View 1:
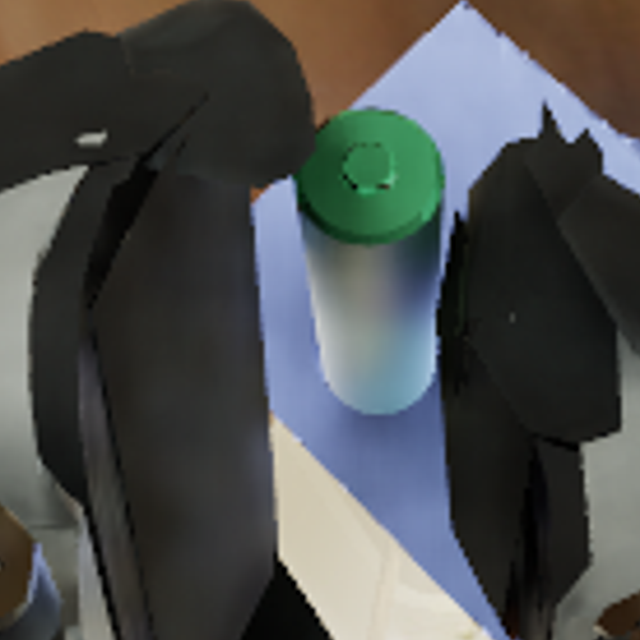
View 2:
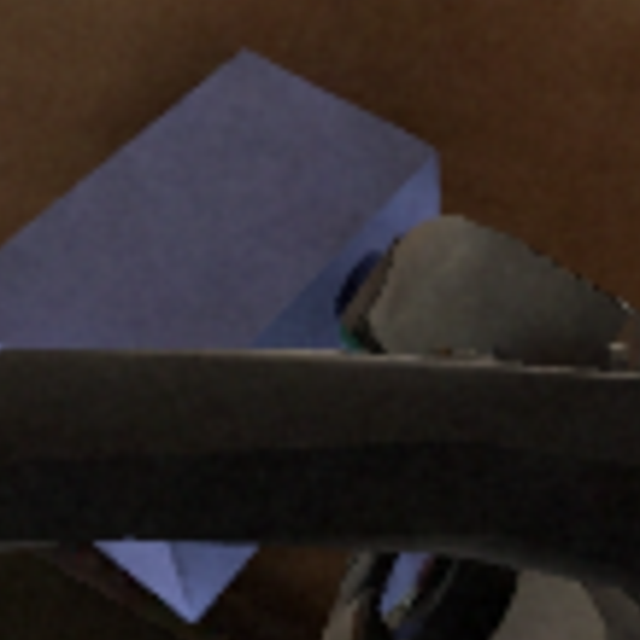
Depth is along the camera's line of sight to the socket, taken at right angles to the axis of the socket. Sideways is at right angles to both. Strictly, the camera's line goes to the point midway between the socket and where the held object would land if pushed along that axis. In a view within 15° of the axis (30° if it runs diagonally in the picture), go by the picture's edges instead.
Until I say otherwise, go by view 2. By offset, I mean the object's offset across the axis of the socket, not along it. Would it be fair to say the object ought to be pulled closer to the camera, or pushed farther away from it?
pushed

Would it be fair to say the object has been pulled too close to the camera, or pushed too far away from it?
pulled

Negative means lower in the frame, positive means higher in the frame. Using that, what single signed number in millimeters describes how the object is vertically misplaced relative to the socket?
-2.5 mm

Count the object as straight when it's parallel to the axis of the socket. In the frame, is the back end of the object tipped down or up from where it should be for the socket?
down

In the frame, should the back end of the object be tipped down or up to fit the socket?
up
